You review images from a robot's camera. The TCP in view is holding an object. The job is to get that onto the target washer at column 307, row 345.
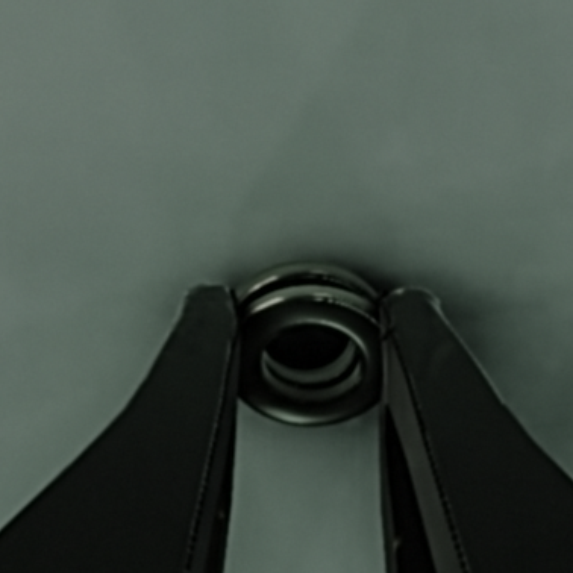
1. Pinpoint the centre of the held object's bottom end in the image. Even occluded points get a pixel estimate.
(311,353)

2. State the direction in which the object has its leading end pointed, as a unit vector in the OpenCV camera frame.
[-0.01, -0.64, 0.77]

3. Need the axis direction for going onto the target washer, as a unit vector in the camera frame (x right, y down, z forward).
[-0.02, -0.55, 0.84]

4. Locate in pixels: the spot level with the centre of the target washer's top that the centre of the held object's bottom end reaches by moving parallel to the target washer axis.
(311,331)

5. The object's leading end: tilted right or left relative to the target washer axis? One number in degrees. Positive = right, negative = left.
0

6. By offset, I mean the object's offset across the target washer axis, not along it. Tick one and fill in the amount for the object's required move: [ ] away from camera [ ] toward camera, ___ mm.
Away from camera, 1.9 mm

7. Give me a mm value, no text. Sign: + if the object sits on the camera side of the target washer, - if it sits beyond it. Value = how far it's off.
1.9

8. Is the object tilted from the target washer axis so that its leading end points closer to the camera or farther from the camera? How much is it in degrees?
Closer, 7°

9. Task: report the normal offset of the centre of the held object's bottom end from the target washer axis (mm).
1.9 mm
